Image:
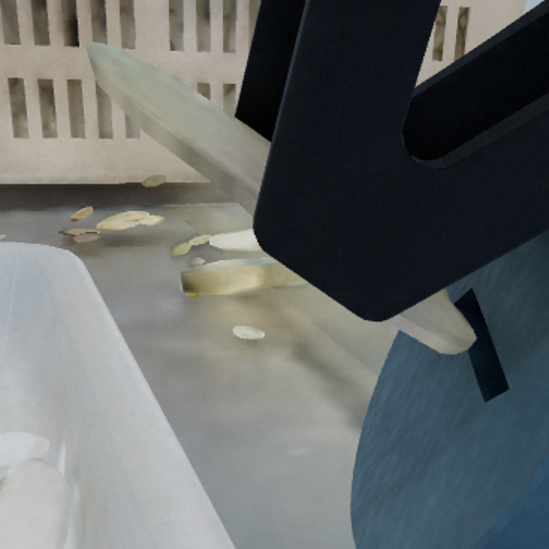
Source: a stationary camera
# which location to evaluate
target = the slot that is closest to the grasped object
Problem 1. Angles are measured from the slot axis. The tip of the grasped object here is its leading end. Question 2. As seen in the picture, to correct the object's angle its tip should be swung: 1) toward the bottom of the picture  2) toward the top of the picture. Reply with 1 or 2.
2

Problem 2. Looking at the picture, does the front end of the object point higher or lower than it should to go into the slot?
lower

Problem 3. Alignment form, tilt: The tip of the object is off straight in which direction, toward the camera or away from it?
The tip is off straight by 5° away from the camera.

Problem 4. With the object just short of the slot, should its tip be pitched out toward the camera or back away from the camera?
Out toward the camera
